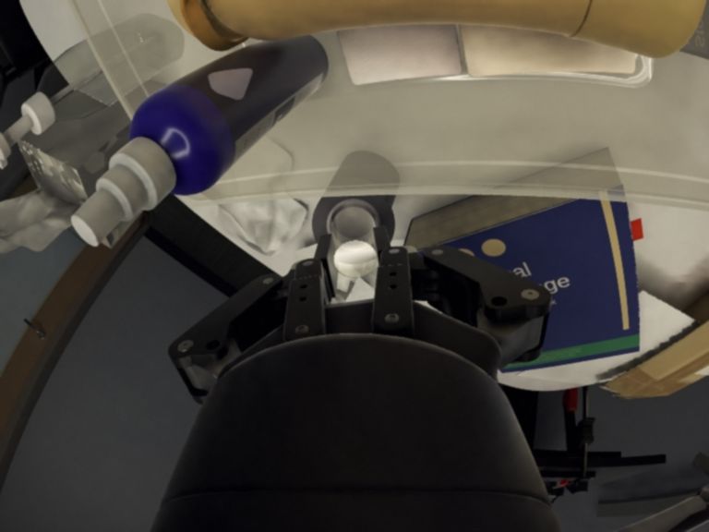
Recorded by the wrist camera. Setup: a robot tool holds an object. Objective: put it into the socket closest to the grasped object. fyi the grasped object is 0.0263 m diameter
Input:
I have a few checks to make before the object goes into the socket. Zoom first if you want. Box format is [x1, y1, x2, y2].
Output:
[300, 180, 410, 290]
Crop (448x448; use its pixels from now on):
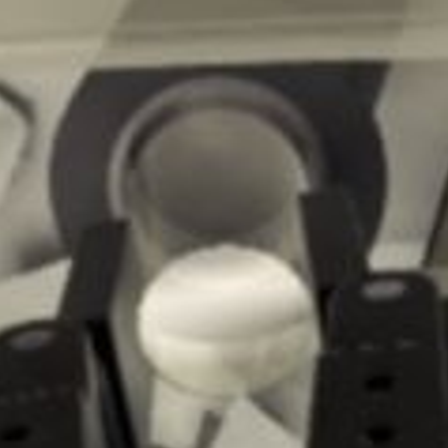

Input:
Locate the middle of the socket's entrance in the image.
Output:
(218,185)

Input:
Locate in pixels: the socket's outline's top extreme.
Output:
(218,87)

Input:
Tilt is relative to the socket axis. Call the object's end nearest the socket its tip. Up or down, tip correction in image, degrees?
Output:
Down 11°

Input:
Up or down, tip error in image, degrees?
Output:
Up 11°

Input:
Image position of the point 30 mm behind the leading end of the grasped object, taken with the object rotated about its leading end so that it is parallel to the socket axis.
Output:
(217,247)

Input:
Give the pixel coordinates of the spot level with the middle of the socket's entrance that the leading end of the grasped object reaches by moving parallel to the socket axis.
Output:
(218,183)

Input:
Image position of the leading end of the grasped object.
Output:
(218,190)

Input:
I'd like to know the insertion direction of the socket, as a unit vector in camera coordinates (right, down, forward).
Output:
[0.00, -0.36, 0.93]

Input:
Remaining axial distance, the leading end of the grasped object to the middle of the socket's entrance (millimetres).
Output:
Unclear from nearly end-on: about 1 to 23 mm. A look from the side would help.

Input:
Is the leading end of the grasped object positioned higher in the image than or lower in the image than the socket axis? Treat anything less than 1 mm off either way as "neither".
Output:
neither

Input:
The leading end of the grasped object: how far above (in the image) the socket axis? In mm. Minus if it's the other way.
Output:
0.3

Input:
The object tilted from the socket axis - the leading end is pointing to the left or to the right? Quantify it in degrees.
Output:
Left, 2°

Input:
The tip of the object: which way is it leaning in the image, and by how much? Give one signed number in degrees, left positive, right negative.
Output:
2°

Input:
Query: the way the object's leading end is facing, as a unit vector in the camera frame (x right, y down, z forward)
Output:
[-0.03, -0.53, 0.85]
